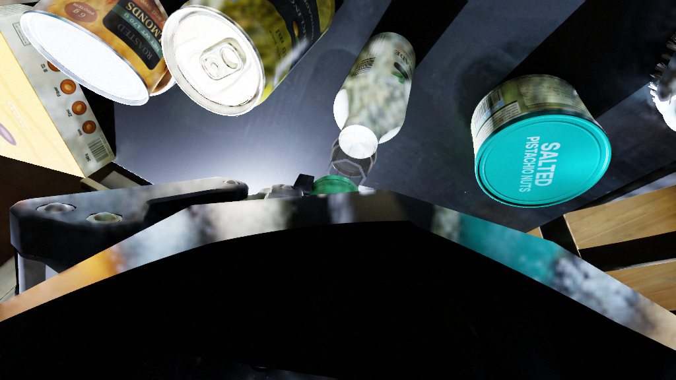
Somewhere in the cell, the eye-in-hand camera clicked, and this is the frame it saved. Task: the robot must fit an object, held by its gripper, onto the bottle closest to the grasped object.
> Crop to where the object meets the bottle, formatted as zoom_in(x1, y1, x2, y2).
zoom_in(290, 130, 390, 230)
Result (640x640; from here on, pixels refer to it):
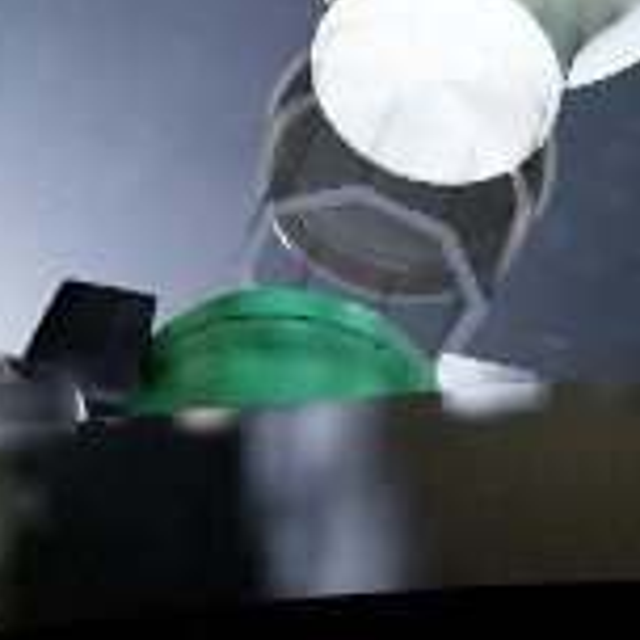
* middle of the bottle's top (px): [356, 288]
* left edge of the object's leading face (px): [128, 375]
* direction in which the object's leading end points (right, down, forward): [0.08, -0.63, 0.77]
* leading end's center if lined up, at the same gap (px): [321, 385]
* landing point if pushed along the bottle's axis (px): [321, 319]
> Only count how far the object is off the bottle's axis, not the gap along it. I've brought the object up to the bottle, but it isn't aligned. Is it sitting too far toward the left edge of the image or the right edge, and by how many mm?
The left edge, 2 mm
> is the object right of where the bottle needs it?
no
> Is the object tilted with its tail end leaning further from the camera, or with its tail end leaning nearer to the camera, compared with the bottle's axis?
nearer
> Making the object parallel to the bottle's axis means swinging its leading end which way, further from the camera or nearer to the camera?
nearer
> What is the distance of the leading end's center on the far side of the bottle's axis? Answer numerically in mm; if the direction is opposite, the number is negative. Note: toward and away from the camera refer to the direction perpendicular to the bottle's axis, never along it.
+5
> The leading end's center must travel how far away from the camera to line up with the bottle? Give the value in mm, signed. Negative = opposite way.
-5
